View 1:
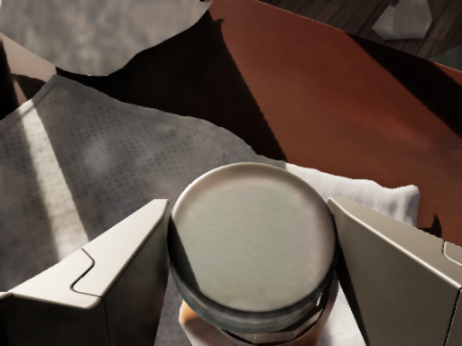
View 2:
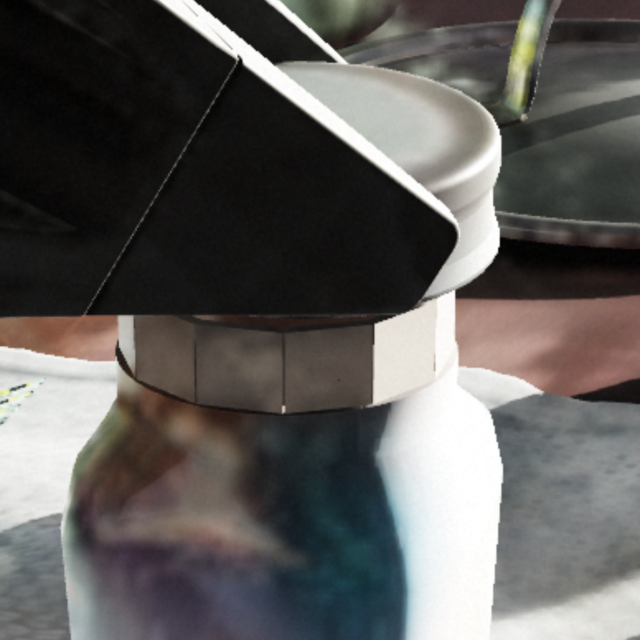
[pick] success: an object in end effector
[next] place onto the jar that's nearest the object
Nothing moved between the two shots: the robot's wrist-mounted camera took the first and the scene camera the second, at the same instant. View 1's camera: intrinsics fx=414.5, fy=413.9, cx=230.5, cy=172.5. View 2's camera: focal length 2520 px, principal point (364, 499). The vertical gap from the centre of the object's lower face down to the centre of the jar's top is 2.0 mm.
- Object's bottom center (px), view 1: (249, 252)
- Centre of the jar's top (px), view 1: (265, 264)
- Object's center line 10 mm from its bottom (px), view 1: (252, 235)
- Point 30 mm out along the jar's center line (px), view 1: (272, 206)
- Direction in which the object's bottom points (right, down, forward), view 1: [-0.05, 0.57, 0.82]
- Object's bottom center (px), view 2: (304, 238)
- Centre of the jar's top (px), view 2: (286, 270)
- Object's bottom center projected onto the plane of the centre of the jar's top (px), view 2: (304, 255)
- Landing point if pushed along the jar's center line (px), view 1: (248, 255)

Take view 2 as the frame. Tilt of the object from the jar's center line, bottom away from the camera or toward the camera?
Away

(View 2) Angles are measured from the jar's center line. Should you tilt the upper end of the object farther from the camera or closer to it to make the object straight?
farther

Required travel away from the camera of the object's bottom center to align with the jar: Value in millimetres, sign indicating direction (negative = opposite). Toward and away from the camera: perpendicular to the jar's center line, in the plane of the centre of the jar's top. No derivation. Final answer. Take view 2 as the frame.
-5

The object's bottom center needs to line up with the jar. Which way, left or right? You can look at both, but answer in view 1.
Right

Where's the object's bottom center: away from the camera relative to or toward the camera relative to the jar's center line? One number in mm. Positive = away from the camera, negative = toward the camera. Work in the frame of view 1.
2

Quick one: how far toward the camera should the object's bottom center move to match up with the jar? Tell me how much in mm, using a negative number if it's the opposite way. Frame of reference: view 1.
2
